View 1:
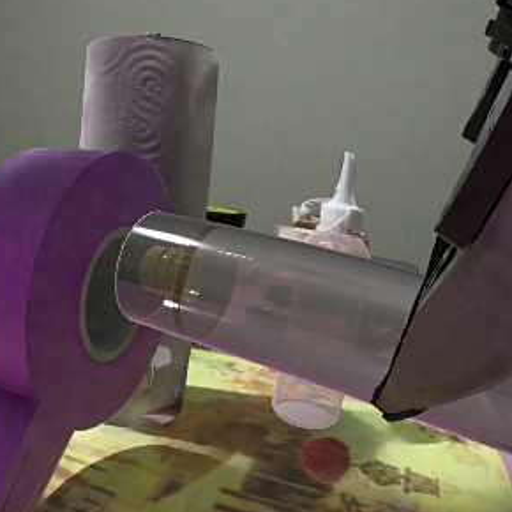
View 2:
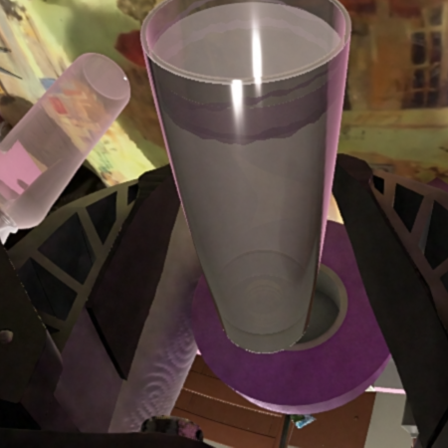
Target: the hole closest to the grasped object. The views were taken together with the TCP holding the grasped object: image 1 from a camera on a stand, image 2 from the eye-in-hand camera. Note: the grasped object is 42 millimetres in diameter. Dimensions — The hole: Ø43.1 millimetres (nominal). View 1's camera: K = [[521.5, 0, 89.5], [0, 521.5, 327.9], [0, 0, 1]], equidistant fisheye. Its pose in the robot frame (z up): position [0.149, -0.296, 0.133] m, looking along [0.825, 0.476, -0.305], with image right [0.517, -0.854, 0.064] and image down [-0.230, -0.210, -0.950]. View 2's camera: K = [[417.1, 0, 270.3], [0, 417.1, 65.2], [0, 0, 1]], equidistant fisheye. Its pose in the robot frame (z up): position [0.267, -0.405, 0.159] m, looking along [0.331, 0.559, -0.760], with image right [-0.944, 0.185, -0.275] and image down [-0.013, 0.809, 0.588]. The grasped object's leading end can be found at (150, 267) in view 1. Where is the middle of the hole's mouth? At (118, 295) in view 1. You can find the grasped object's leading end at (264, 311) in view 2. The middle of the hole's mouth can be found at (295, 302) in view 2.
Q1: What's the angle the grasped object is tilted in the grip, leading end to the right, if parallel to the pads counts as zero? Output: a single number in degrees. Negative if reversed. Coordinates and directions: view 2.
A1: -0.1

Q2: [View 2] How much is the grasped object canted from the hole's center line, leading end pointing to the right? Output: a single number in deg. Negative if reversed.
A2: -7.5

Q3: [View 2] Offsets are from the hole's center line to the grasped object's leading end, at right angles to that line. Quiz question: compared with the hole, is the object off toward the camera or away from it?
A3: Toward it

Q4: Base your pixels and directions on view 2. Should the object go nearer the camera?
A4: No
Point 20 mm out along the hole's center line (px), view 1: (168, 305)
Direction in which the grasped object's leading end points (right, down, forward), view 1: [-0.75, -0.28, 0.59]
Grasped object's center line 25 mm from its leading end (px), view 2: (262, 291)
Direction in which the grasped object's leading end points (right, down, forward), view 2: [0.01, 0.82, 0.58]
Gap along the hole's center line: 6 mm
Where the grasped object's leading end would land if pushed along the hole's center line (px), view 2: (266, 316)
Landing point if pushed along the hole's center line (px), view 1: (135, 264)

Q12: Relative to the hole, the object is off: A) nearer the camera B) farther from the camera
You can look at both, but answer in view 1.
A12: B

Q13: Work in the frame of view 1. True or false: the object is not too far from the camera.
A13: False

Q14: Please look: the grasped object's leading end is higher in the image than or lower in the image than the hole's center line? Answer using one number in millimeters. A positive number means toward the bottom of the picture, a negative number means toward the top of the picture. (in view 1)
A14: -12
